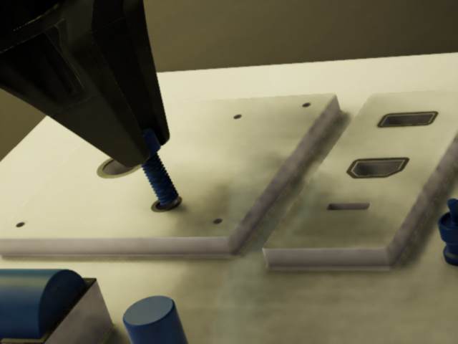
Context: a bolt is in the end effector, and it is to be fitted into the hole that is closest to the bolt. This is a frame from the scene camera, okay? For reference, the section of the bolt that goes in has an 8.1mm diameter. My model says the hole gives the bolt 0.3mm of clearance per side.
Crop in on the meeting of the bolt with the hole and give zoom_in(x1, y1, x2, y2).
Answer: zoom_in(130, 130, 230, 230)
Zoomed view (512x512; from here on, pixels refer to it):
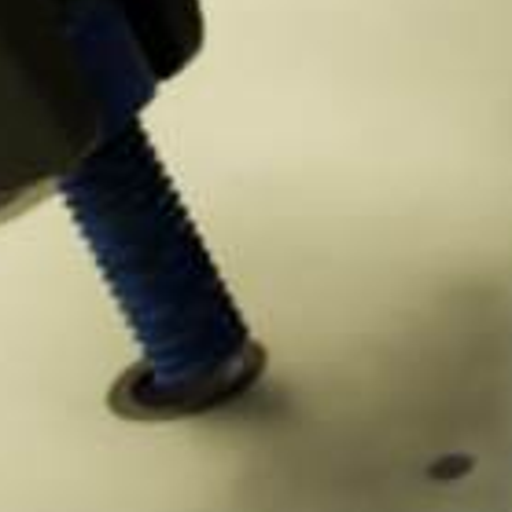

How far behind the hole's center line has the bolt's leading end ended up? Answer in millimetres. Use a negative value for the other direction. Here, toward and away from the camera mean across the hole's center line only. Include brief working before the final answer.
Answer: Bottom at [204, 359], hole at [186, 377]
Gap along the axis ≈ 2.8 mm
Pushed straight in, it lands at [215, 391]
Its miss has a component of 22.1 px toward the viewer
Scale that way ≈ 5.87 px/mm
Offset = 22.1 / 5.87 = 3.8 mm
Answer: -3.8

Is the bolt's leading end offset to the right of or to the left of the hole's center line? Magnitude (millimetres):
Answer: right, 1.7 mm

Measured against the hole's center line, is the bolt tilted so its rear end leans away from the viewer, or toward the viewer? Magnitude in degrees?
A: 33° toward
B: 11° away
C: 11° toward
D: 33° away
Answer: B

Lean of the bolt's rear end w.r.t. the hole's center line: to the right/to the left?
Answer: left

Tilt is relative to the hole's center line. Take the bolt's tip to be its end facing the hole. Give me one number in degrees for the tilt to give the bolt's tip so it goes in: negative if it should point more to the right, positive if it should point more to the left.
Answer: +8°
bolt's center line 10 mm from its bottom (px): [145, 245]
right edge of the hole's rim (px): [242, 358]
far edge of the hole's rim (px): [178, 353]
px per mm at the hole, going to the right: 13.3
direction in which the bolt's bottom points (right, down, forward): [0.43, 0.86, 0.27]
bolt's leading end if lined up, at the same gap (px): [175, 346]
